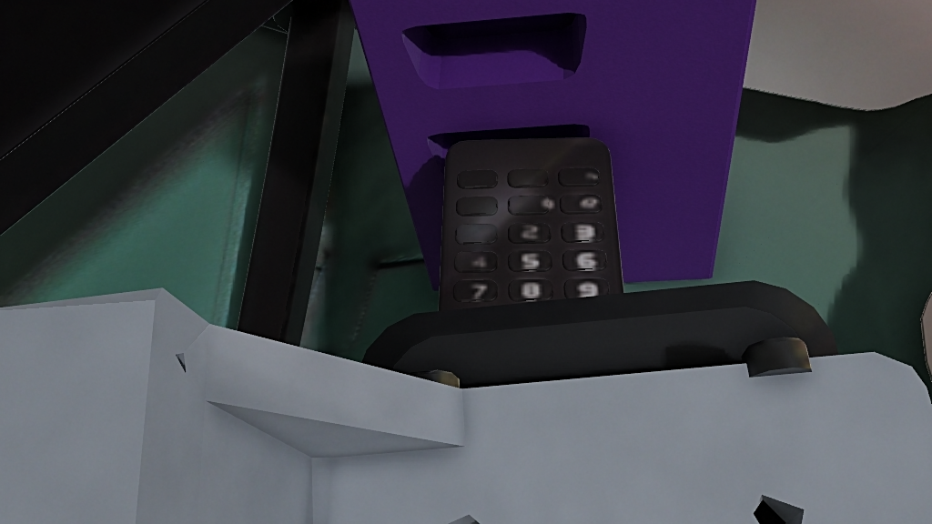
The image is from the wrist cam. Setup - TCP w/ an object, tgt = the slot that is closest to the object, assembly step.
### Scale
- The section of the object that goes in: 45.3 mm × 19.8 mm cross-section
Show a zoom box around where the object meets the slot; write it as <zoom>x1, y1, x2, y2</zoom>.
<zoom>350, 70, 690, 410</zoom>
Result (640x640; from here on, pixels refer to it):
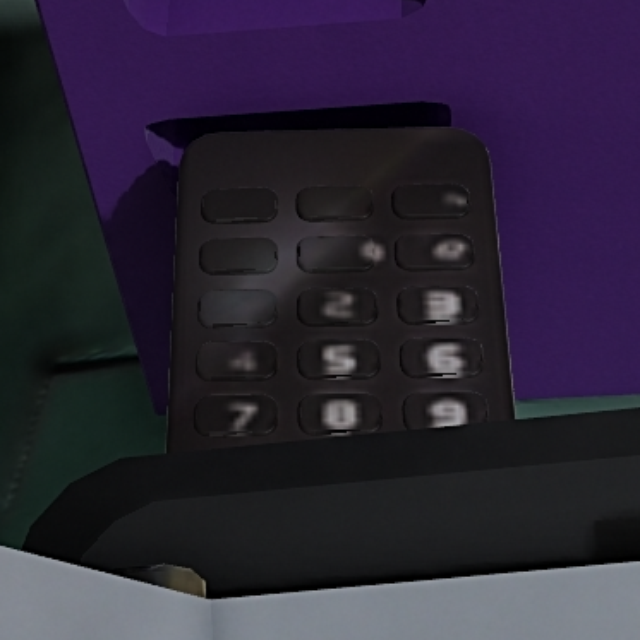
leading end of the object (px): (332, 165)
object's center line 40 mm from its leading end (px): (338, 387)
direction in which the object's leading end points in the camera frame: [0.02, -0.84, 0.55]
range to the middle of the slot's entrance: 24.3 cm
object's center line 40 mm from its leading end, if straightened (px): (332, 375)
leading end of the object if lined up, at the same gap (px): (300, 175)
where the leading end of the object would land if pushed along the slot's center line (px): (332, 149)
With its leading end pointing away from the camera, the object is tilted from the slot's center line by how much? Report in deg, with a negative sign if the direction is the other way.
-4
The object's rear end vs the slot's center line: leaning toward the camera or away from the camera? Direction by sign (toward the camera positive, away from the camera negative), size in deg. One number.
-4
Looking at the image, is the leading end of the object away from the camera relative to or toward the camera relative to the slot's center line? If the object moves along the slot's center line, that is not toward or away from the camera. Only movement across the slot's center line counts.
toward
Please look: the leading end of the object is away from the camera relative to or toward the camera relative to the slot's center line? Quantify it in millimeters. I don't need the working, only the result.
toward, 2.2 mm
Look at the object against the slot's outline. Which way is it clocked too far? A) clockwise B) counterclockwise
A
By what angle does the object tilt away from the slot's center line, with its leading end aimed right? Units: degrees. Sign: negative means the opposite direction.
-1
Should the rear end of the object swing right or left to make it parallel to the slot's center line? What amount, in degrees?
left, 1°
